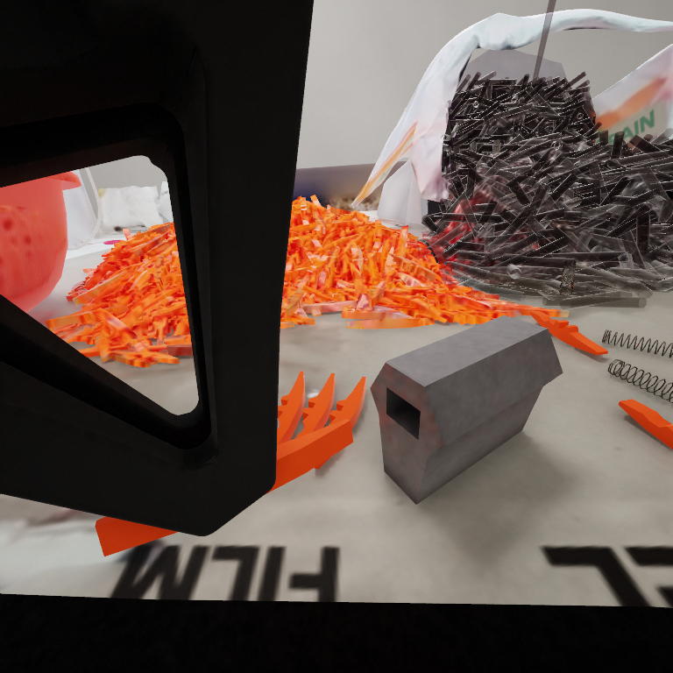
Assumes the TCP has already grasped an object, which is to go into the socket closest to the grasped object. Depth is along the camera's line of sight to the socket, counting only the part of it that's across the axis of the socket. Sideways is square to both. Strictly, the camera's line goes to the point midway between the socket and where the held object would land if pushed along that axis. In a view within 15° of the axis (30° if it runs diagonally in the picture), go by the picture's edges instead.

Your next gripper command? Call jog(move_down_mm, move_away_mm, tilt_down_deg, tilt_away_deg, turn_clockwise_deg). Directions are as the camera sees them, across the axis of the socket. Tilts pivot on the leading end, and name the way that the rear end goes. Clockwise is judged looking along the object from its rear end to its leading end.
jog(1.6, 1.3, 3, 3, 17)
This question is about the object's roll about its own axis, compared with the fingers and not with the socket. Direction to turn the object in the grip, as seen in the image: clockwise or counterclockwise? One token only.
clockwise
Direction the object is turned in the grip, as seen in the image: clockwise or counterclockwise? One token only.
counterclockwise
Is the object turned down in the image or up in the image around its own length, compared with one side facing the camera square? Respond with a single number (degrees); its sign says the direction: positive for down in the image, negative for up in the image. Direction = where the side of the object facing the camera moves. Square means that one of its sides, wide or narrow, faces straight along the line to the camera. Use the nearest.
+29
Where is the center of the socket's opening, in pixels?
(402, 412)
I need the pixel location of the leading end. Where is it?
(350, 430)
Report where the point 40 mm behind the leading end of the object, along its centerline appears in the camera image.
(157, 512)
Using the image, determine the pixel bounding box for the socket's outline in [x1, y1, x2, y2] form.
[386, 387, 420, 440]
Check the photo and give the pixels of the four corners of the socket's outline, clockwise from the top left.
(386, 387), (420, 411), (418, 440), (386, 413)
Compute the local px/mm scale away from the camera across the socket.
2.1
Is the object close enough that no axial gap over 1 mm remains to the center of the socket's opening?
no
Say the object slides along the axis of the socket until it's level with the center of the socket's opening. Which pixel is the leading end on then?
(401, 405)
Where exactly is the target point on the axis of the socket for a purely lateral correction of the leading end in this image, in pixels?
(351, 438)
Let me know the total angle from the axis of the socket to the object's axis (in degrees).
4°
